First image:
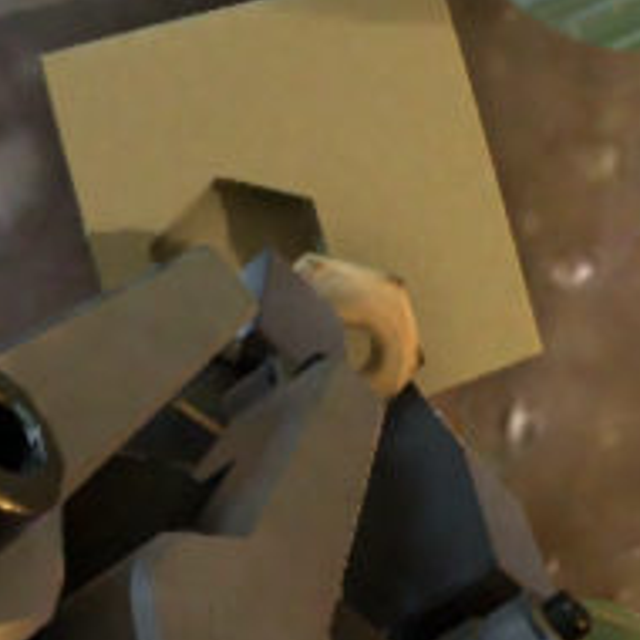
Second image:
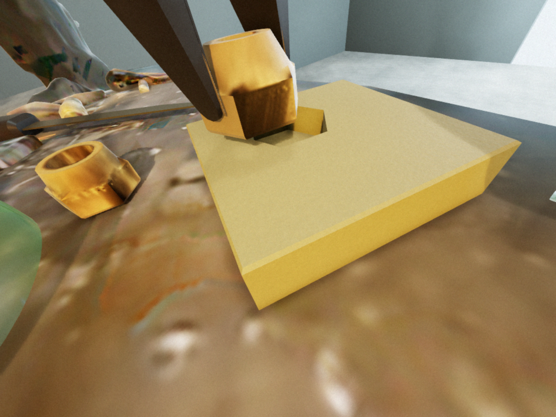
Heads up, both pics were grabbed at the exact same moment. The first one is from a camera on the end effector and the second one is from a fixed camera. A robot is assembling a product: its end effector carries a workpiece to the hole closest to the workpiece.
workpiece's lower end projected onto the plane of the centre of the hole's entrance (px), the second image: (260, 144)
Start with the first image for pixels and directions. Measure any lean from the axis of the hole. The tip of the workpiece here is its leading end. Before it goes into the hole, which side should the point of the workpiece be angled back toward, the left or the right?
It should be angled back toward the left.
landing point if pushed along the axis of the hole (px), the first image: (318, 324)
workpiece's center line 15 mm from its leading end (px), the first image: (346, 353)
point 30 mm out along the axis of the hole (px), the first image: (271, 289)
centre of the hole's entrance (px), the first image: (244, 269)
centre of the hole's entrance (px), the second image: (284, 122)
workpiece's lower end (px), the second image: (255, 117)
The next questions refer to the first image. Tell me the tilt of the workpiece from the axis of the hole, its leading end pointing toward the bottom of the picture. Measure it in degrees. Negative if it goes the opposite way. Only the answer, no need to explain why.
-3
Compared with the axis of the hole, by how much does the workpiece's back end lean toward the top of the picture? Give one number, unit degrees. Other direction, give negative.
-3
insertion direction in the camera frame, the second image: [0.11, 0.69, 0.72]
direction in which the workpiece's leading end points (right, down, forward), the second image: [0.16, 0.71, 0.69]
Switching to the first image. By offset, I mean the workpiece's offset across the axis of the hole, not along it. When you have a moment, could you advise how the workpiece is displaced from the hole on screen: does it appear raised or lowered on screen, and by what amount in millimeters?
Lowered, 9.8 mm
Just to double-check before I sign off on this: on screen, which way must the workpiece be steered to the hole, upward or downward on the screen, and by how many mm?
Upward, 9.8 mm
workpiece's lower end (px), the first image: (328, 332)
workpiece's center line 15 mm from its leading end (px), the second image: (240, 54)
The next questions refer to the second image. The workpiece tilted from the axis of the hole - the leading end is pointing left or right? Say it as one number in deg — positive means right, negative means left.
+3
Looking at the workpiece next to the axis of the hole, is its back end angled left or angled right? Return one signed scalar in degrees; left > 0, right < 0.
+3
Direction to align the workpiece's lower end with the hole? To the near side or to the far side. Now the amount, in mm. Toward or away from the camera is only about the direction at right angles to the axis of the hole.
far side, 13.4 mm
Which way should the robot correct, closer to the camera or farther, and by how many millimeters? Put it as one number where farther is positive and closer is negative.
+13.4 mm
